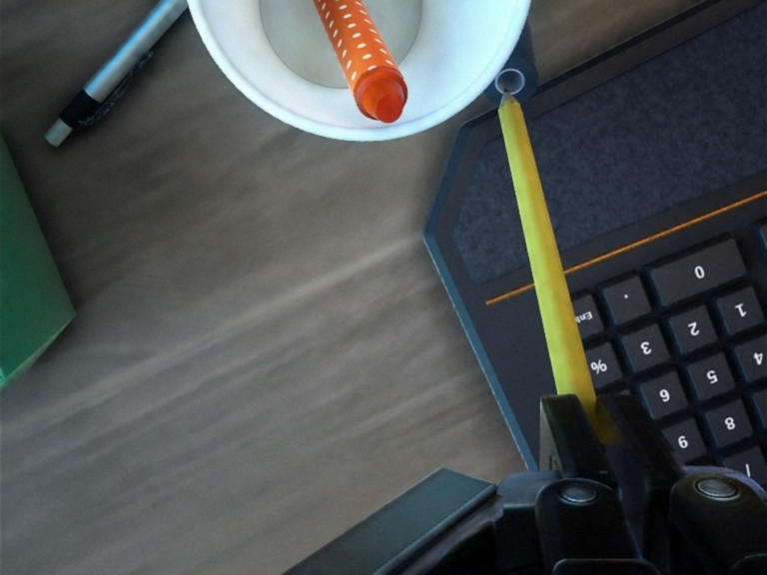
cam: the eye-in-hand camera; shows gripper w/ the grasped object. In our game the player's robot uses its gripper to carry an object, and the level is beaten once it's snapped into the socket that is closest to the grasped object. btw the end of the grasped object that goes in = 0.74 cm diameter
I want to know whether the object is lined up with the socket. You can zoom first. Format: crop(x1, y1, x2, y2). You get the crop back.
crop(460, 50, 560, 150)
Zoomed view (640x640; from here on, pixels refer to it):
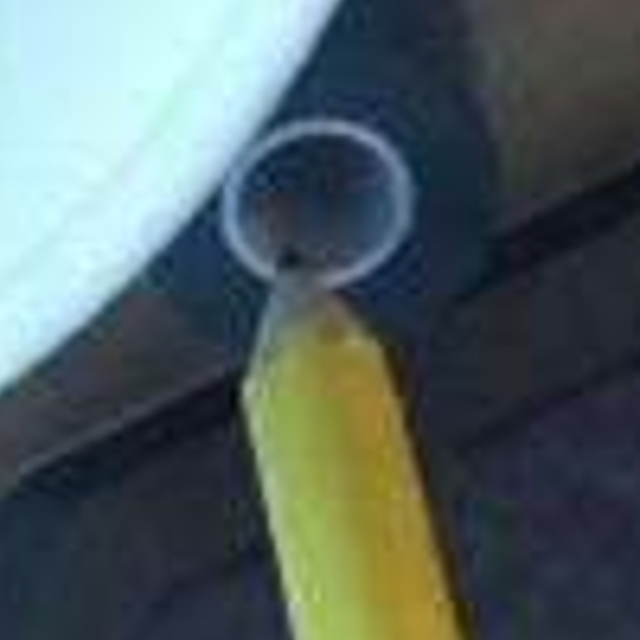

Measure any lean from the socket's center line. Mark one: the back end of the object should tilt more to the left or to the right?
left

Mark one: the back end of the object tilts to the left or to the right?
right

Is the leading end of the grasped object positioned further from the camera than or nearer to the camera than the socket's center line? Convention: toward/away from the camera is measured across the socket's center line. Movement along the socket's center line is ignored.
further

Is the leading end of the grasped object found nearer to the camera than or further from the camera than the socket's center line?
further

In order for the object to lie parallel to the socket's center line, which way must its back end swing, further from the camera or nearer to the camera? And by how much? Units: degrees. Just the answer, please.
6° further

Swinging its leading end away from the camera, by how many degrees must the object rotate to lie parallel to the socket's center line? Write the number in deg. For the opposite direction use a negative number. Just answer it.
-6

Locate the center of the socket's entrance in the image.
x=317, y=205

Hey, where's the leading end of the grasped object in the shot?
x=286, y=251

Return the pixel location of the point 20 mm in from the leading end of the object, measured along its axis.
x=327, y=428

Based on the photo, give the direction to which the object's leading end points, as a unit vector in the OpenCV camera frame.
[0.01, -0.61, 0.80]

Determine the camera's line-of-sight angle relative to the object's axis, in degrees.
26

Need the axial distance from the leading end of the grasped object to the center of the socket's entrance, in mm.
1

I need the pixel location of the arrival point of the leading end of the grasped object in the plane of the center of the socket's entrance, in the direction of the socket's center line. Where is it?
x=285, y=241

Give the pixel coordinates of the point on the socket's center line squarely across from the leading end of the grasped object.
x=318, y=214

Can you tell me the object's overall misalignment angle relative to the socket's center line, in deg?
7
